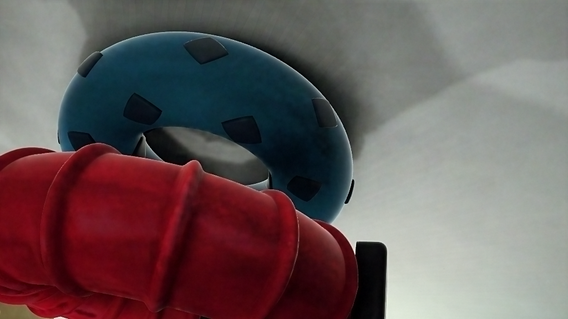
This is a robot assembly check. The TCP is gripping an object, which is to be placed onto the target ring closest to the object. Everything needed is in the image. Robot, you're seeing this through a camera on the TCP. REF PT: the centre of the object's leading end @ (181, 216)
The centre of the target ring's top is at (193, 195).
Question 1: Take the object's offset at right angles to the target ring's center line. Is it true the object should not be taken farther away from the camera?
No

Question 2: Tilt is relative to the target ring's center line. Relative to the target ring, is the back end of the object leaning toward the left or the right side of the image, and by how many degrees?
Toward the right side, 3 degrees

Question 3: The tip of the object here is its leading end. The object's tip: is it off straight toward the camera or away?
Toward, by 14°.

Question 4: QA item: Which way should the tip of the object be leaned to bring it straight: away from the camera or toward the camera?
The tip should be leaned 14° away from the camera.

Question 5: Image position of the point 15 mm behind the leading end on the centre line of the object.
(165, 274)

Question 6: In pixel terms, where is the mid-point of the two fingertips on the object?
(303, 250)

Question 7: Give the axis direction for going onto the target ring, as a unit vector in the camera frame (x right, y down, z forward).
[0.17, -0.75, 0.63]

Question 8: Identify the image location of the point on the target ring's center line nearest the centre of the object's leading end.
(170, 261)

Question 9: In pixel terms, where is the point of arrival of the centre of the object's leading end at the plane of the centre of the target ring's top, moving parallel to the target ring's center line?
(206, 146)
